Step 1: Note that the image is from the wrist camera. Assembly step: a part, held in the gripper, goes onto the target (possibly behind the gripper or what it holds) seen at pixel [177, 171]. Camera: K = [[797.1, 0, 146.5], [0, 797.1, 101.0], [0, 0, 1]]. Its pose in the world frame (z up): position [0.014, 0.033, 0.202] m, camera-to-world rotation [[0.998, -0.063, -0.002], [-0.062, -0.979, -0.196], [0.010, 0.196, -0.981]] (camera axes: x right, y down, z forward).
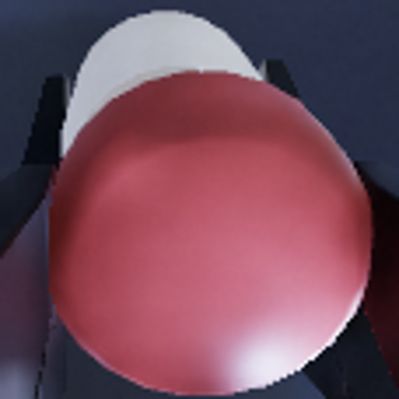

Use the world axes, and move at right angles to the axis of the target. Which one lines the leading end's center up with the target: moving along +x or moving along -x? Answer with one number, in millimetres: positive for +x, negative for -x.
-2.4
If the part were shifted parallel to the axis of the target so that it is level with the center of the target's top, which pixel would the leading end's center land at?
[192, 179]
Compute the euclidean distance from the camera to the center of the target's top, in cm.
12.9 cm
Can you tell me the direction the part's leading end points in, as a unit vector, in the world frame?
[-0.03, 0.11, -0.99]
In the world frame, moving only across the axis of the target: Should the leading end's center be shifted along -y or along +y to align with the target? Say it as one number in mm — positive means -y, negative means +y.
-1.5
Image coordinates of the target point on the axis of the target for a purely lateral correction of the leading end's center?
[182, 205]
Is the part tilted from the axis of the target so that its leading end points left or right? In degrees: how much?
1° left
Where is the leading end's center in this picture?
[200, 214]
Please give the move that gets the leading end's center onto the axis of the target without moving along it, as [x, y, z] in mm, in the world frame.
[-2.4, 1.5, 0.0]
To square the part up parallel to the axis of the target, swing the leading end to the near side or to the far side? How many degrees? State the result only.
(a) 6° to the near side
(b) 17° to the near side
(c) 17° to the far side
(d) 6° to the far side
d
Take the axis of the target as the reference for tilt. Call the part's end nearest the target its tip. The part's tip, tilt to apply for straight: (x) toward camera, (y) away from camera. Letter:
y
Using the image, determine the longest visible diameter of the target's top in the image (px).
213
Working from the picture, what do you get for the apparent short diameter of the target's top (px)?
200
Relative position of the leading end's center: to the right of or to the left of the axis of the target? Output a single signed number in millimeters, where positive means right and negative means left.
2.2
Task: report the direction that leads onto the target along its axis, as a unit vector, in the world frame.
[0.00, 0.00, -1.00]
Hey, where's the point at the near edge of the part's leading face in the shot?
[173, 72]
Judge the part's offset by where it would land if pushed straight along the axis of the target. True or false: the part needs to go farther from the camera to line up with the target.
False
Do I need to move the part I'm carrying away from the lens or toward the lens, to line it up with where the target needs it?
I need to move it toward the lens.
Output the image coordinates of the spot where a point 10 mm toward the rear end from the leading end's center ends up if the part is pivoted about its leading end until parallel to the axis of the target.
[206, 240]
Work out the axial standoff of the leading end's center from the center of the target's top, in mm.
16.8
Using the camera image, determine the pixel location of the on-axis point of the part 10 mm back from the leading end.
[208, 248]
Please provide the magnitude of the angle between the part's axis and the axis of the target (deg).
6
